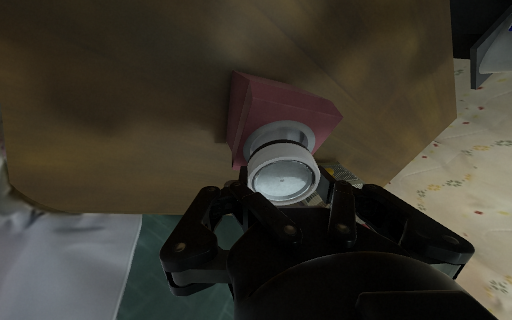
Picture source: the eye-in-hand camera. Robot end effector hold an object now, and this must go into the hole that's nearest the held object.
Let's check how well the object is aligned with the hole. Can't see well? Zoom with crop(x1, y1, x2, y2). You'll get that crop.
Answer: crop(180, 70, 320, 210)
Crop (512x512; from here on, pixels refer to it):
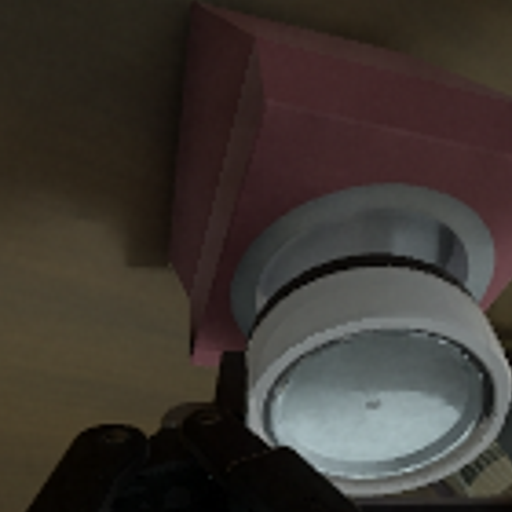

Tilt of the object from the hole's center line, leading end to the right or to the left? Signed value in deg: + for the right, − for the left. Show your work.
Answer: Leading end at (363, 350)
20 mm back along its center line: (373, 399)
If it were straight, that would be at (376, 407)
The difference has a component of 1.0 px to the left
At about 3.65 px/mm, that's 1.0 / 3.65 = 0.3 mm
Its back end leans asin(0.3 / 20) = 1° that way, so its leading end points to the right
=> 1

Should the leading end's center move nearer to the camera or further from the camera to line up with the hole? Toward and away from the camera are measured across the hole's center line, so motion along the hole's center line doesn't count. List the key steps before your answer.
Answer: Leading end at (363, 350), hole at (361, 292)
Gap along the axis ≈ 29.1 mm
Pushed straight in, it lands at (346, 281)
Its miss has a component of 14.6 px nearer to the camera
Scale that way ≈ 1.98 px/mm
Offset = 14.6 / 1.98 = 7.4 mm
=> further

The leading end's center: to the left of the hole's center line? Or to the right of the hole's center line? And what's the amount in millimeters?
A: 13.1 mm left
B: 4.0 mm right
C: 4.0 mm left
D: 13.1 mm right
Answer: C

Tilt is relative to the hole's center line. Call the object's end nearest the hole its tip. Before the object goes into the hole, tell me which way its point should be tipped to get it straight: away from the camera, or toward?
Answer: Toward
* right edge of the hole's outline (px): (468, 266)
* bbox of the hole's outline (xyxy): [255, 207, 468, 356]
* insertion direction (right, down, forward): [-0.09, -0.77, 0.63]
